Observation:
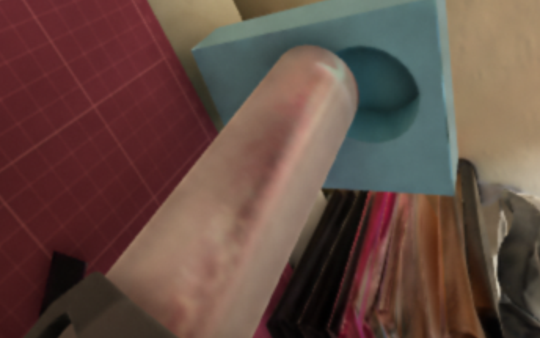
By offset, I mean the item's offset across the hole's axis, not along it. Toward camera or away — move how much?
5.2 mm toward the camera.
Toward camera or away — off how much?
5.2 mm away from the camera.
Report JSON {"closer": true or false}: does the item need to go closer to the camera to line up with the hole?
{"closer": true}
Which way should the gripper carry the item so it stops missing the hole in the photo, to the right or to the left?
It should carry it to the right.
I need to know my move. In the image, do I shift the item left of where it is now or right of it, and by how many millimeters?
Right of it, 20.3 mm
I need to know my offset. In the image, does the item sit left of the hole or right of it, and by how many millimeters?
Left of it, 20.3 mm
